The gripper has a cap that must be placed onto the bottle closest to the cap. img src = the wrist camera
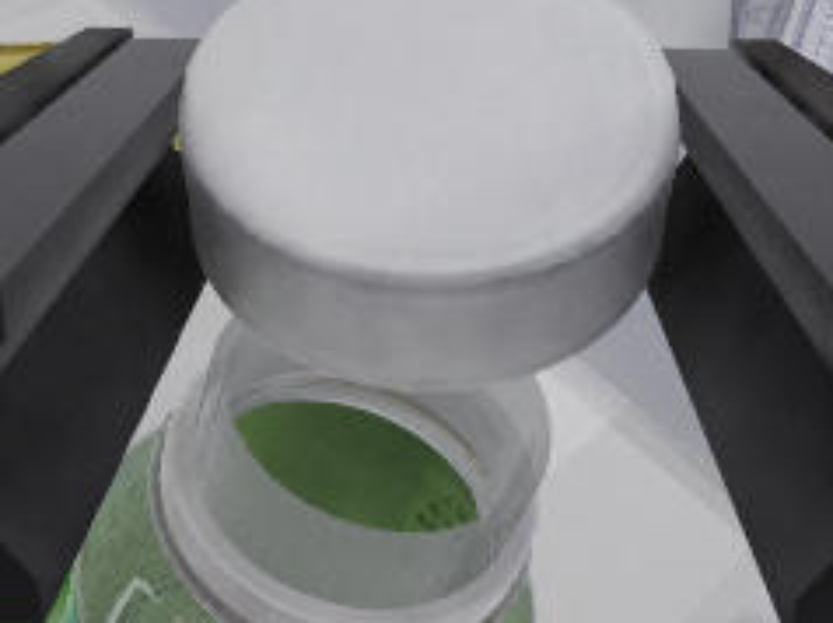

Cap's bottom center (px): [427, 200]
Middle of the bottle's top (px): [385, 396]
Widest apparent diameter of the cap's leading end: 471 px
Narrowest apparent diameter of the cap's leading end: 347 px
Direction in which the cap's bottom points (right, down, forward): [-0.01, 0.60, 0.80]
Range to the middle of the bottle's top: 12.5 cm
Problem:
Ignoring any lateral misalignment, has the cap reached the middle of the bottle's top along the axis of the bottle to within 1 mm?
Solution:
No
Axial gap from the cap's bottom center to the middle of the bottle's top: 23.2 mm
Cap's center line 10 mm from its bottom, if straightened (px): [460, 109]
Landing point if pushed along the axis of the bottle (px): [364, 372]
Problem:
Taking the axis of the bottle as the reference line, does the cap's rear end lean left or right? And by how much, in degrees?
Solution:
12° left
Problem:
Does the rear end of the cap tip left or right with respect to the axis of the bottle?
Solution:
Left
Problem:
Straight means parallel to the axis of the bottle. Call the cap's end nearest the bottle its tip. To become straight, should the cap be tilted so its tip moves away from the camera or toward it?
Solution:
It should be tilted so its tip moves toward the camera.
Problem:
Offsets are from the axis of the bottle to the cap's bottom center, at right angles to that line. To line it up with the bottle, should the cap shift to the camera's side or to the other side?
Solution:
the camera's side
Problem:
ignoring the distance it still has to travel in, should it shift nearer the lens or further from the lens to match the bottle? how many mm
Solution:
nearer the lens, 2.1 mm
